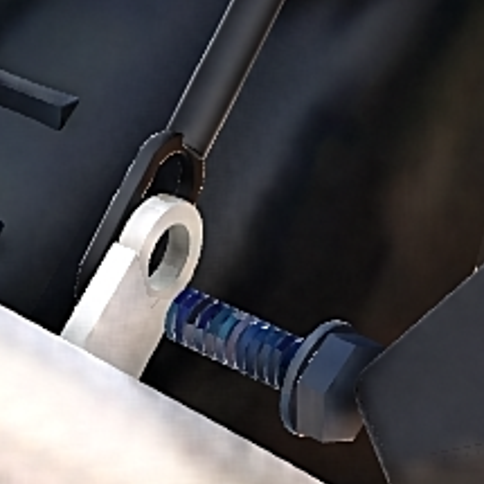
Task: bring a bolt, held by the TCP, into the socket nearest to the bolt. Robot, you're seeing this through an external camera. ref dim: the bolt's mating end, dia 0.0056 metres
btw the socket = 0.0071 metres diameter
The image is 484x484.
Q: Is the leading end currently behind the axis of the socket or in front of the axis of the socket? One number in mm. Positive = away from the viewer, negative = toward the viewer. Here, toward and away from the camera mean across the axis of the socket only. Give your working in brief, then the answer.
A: Leading end at (182, 314), socket at (169, 257)
Gap along the axis ≈ 6.1 mm
Pushed straight in, it lands at (134, 295)
Its miss has a component of 19.6 px toward the viewer
Scale that way ≈ 4.96 px/mm
Offset = 19.6 / 4.96 = 4.0 mm
Final answer: -4.0
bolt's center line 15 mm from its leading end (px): (300, 368)
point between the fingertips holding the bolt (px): (373, 438)
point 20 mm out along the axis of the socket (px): (331, 318)
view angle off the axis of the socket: 60°
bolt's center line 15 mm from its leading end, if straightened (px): (306, 362)
